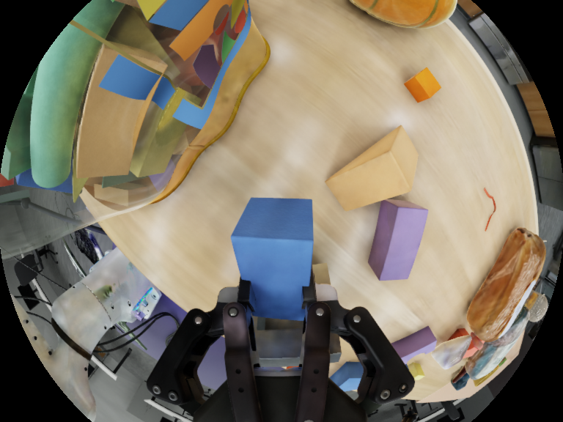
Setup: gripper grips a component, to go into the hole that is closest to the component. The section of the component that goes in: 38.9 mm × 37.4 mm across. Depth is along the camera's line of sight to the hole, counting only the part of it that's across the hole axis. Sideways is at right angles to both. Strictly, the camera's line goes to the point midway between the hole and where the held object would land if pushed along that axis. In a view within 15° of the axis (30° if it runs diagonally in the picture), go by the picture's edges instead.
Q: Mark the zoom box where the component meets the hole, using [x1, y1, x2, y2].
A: [190, 190, 360, 360]
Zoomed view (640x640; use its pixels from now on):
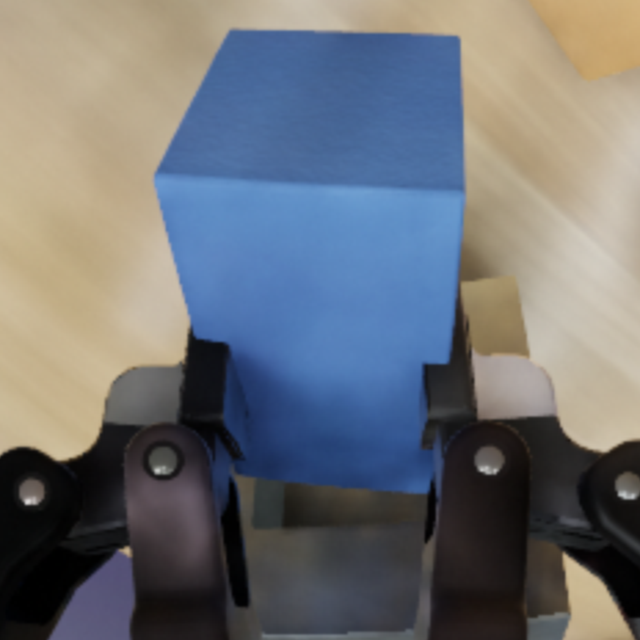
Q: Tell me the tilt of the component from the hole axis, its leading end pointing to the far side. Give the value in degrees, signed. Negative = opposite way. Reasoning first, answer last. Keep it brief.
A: If it were straight, the component would be seen about 31° from end-on
It's seen about 33° from end-on
Its back end leans 33 - 31 = 2° to the far side, so its leading end points to the near side
Final answer: -2
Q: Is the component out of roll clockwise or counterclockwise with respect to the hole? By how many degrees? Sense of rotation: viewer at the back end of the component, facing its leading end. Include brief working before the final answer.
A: Across its leading end, its midline runs from (253, 397) to (435, 411)
Matched to the hole, that would run from (252, 404) to (435, 403)
So it's rolled about 6° clockwise
Final answer: Clockwise, 6°
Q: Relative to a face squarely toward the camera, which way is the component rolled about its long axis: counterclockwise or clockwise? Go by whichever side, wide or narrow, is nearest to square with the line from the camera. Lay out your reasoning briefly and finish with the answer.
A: Across its leading end, its midline runs from (253, 397) to (435, 411)
Square to the camera, that would run from (252, 410) to (434, 398)
So it's rolled about 10° clockwise
Final answer: Clockwise
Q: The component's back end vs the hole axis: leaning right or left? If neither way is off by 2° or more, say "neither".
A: Right
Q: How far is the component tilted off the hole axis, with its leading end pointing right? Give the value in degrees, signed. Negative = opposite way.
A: -10
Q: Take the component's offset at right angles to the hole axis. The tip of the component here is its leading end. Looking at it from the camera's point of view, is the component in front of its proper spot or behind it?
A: front
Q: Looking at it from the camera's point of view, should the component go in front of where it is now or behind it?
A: behind
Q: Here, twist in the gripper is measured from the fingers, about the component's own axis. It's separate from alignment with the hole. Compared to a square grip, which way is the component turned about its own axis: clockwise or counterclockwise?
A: Clockwise
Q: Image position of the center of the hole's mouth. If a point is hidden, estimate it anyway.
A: (350, 436)
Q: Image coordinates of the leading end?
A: (343, 406)
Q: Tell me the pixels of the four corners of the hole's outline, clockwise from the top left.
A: (265, 362), (438, 345), (452, 517), (251, 529)
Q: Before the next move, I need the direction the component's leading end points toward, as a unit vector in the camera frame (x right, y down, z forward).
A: [0.04, 0.85, 0.52]
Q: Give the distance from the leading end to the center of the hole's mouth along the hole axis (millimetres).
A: 17.5 mm
